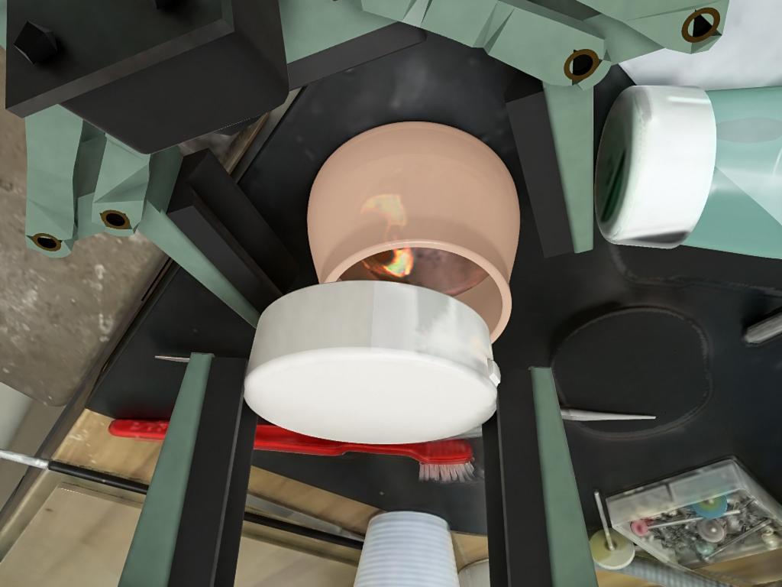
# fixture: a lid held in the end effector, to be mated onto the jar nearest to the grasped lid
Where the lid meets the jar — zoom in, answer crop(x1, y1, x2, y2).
crop(130, 137, 580, 587)
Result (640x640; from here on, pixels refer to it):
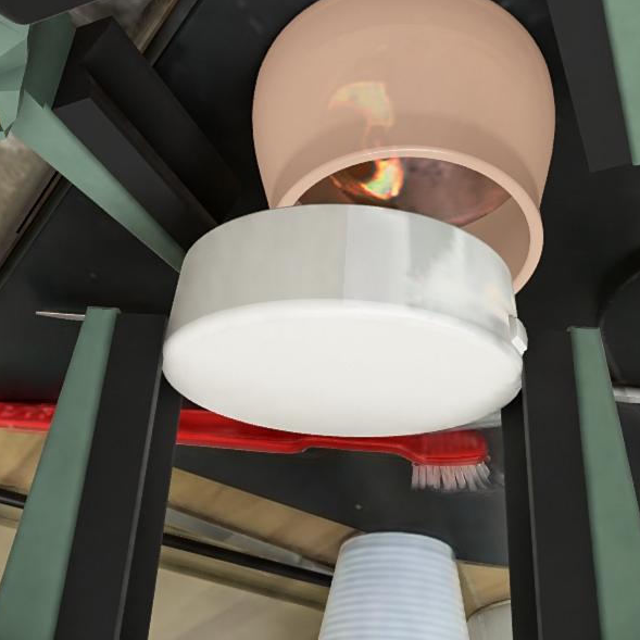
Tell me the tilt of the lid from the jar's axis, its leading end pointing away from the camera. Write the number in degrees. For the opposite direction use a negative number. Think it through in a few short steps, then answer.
Leading end at [347, 288]
10 mm back along its center line: [344, 342]
If it were straight, that would be at [345, 335]
The difference has a component of 8.3 px further from the camera
At about 3.59 px/mm, that's 8.3 / 3.59 = 2.3 mm
Its rear end leans asin(2.3 / 10) = 13° that way, so its leading end points nearer to the camera
So: -13
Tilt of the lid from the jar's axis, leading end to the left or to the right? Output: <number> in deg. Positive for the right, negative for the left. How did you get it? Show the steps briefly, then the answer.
Leading end at [347, 288]
10 mm back along its center line: [344, 342]
If it were straight, that would be at [345, 335]
The difference has a component of 1.0 px to the left
At about 6.05 px/mm, that's 1.0 / 6.05 = 0.2 mm
Its rear end leans asin(0.2 / 10) = 1° that way, so its leading end points to the right
So: 1
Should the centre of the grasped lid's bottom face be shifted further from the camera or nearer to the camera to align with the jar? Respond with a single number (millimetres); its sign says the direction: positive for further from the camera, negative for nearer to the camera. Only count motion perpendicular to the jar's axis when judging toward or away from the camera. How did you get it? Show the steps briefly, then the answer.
Leading end at [347, 288], jar at [404, 251]
Gap along the axis ≈ 9.2 mm
Pushed straight on, it lands at [349, 248]
Its miss has a component of 2.2 px nearer to the camera
Scale that way ≈ 3.71 px/mm
Offset = 2.2 / 3.71 = 0.6 mm
So: 0.6
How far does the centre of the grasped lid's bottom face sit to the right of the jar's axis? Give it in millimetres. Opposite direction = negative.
-10.1
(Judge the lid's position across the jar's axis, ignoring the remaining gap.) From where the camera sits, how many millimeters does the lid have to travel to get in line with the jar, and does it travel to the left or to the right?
10.1 mm, to the right
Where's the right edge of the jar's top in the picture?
[543, 253]
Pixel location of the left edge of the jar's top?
[266, 249]
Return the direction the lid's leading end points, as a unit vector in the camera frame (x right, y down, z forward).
[0.03, -0.86, 0.51]
